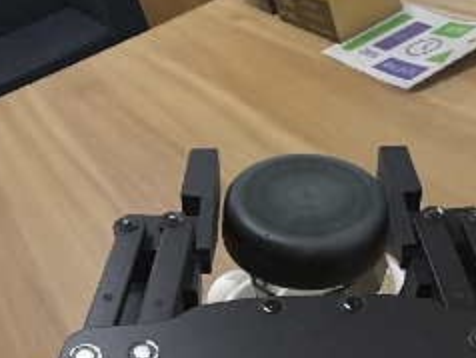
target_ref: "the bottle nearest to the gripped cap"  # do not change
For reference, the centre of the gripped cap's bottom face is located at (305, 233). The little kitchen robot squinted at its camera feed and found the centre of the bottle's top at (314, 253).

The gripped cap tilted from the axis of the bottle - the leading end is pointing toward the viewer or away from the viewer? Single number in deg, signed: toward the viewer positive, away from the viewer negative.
-6
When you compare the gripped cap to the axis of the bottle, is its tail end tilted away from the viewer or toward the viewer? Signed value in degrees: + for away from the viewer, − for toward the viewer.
-6
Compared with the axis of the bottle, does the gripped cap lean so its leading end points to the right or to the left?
Left
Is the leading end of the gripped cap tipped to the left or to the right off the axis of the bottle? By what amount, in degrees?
18° left
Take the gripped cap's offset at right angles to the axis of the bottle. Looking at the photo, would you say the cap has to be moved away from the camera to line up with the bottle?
Yes
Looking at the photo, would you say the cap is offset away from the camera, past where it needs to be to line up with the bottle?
No
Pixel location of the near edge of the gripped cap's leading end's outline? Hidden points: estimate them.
(322, 291)
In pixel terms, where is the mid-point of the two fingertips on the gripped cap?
(299, 177)
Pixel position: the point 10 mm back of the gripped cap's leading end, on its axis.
(307, 203)
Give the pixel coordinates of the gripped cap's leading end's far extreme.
(290, 184)
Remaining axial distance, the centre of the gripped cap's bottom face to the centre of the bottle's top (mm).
8.7 mm
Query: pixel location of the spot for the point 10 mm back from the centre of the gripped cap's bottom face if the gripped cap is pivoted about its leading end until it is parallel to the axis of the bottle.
(294, 204)
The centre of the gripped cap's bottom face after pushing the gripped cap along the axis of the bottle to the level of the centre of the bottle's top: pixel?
(313, 257)
